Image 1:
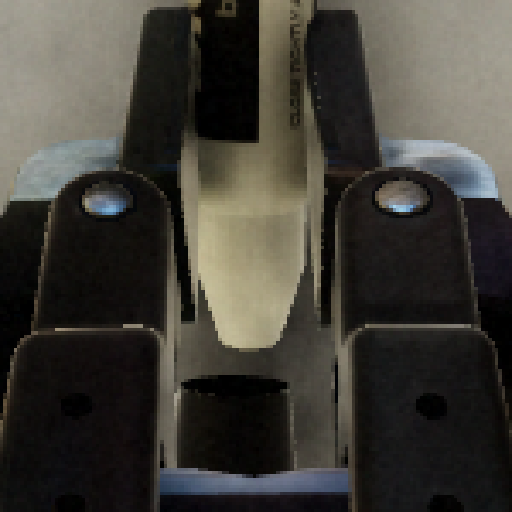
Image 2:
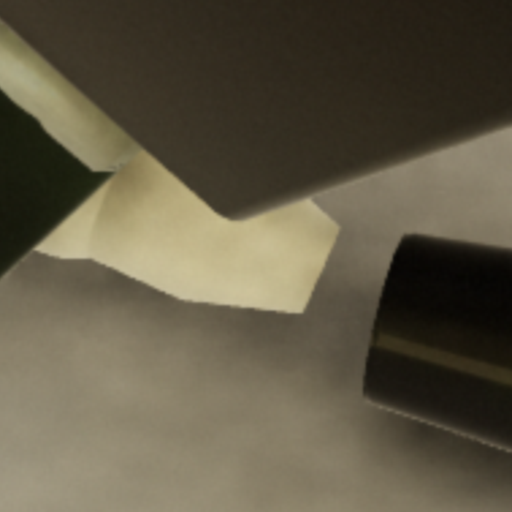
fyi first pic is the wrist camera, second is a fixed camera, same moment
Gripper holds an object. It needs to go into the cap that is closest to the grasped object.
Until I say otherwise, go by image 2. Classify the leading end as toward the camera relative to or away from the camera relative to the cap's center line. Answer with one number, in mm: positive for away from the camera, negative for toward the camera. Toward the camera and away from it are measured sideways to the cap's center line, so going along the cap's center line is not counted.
0
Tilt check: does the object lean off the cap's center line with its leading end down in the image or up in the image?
down
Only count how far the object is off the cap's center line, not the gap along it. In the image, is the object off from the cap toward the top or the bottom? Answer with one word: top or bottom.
top
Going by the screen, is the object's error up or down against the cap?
The error is up on the screen.
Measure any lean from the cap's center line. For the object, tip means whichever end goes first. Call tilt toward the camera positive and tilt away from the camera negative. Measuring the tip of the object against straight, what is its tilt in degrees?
-9.2°
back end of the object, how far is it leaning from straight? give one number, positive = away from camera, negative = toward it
-9.2°
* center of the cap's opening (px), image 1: (234, 387)
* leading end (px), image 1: (249, 337)
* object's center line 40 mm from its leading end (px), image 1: (252, 41)
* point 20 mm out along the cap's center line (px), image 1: (236, 235)
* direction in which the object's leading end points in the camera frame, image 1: [-0.01, 0.99, 0.10]
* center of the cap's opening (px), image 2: (390, 318)
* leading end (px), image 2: (321, 271)
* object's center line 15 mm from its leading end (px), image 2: (162, 197)
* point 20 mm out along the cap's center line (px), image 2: (168, 263)
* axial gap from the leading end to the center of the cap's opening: 7 mm
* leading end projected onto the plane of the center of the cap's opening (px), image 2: (397, 289)
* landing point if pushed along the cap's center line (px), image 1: (249, 390)
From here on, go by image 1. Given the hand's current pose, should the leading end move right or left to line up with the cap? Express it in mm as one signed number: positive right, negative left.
-2
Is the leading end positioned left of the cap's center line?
no
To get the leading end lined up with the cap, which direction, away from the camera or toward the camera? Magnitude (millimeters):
away, 2 mm
